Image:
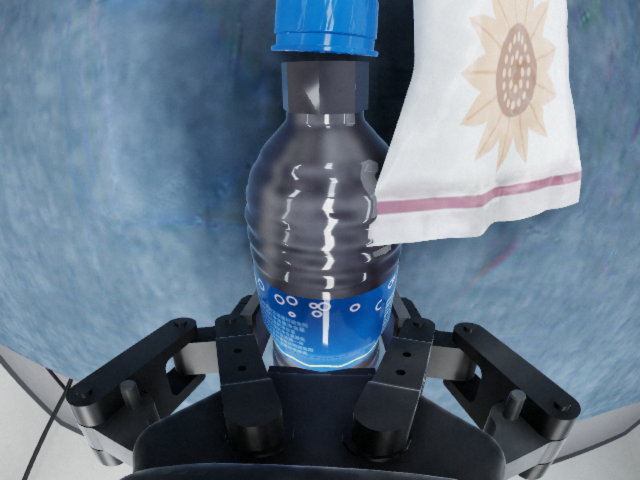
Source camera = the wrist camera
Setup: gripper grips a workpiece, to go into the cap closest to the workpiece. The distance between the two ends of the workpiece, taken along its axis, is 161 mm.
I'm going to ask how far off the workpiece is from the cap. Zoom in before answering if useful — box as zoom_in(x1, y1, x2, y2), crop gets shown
zoom_in(160, 0, 470, 310)
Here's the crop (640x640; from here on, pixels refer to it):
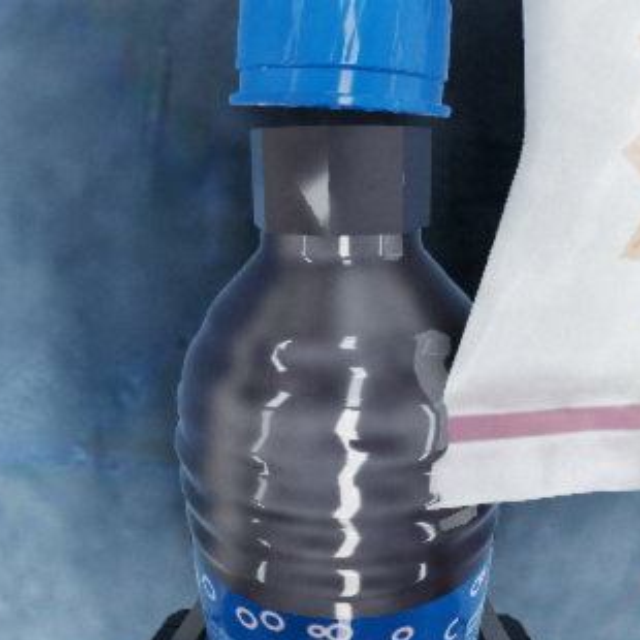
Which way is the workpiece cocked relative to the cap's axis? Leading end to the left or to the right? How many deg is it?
Left, 3.9°
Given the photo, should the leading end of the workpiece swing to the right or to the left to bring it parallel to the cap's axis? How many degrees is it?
Right, 3.9°
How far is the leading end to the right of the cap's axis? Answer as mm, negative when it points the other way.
0.2
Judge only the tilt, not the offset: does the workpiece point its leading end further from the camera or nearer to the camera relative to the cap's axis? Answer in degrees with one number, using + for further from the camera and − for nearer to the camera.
1.3
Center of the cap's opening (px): [339, 107]
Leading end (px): [339, 126]
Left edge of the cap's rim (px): [254, 104]
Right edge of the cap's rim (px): [424, 114]
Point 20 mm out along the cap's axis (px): [332, 233]
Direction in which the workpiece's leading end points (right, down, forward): [-0.01, -0.85, -0.53]
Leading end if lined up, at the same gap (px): [338, 125]
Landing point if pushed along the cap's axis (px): [340, 106]
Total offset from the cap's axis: 3.6 mm
